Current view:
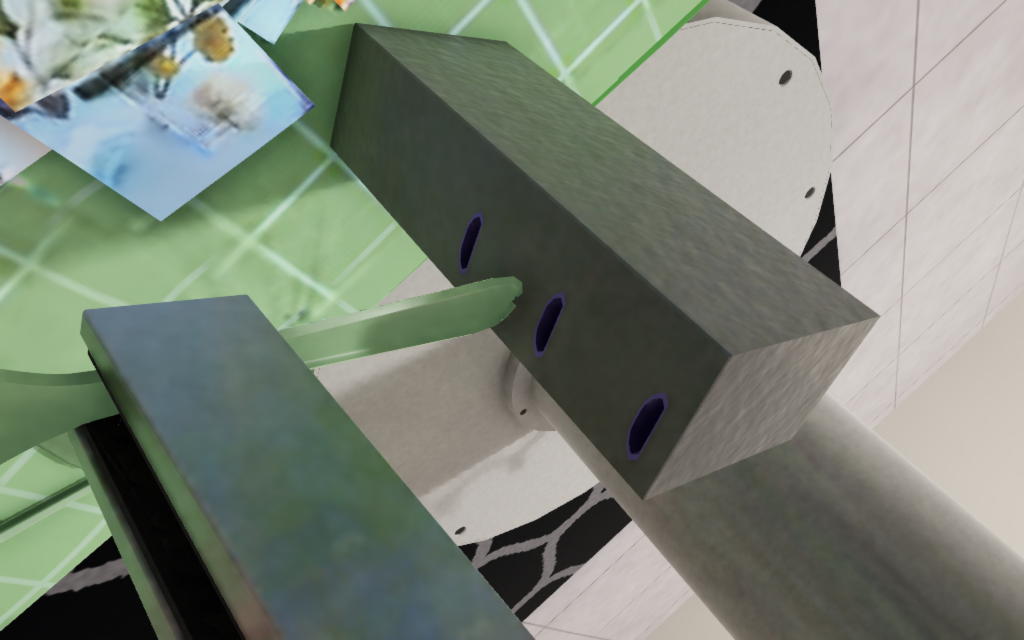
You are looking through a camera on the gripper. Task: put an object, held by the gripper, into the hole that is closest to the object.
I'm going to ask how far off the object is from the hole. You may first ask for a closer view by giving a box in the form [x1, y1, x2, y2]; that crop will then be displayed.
[290, 30, 700, 440]
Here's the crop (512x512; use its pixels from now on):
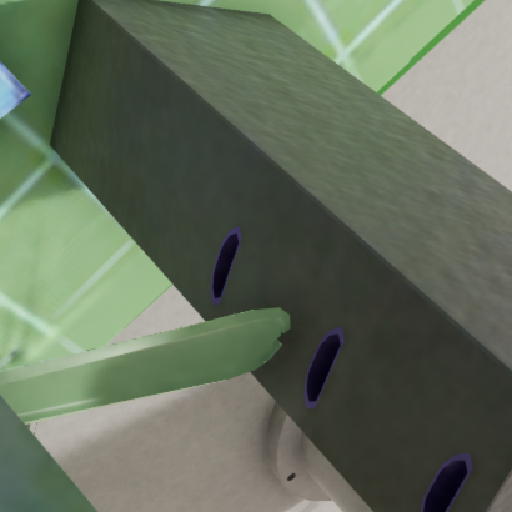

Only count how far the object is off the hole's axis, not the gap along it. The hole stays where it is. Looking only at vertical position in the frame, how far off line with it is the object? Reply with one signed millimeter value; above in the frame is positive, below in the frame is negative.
+7.2 mm

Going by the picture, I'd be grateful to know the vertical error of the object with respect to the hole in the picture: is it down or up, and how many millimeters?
Up, 7.2 mm

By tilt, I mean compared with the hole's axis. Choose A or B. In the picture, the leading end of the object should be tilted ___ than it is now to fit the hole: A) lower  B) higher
A

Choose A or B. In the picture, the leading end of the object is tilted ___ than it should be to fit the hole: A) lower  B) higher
B

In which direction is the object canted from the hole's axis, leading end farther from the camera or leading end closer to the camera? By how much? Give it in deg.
11° farther

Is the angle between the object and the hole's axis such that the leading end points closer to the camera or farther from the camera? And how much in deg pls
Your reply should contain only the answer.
11° farther

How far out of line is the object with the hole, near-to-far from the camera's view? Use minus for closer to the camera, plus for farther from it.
-0.9 mm

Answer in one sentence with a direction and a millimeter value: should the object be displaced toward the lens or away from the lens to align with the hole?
It should be displaced 0.9 mm away from the lens.

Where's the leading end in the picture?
(281,333)

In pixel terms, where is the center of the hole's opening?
(321,366)

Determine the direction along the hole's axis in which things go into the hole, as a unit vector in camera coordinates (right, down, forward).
[0.77, -0.13, 0.62]

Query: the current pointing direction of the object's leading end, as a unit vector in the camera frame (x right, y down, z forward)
[0.63, -0.17, 0.76]

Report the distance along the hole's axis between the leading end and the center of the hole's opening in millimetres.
9.0 mm

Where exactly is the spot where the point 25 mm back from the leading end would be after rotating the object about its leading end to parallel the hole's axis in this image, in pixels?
(166,350)

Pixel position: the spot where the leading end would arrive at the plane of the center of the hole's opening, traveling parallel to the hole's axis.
(318,328)

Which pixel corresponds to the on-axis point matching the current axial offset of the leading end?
(284,372)
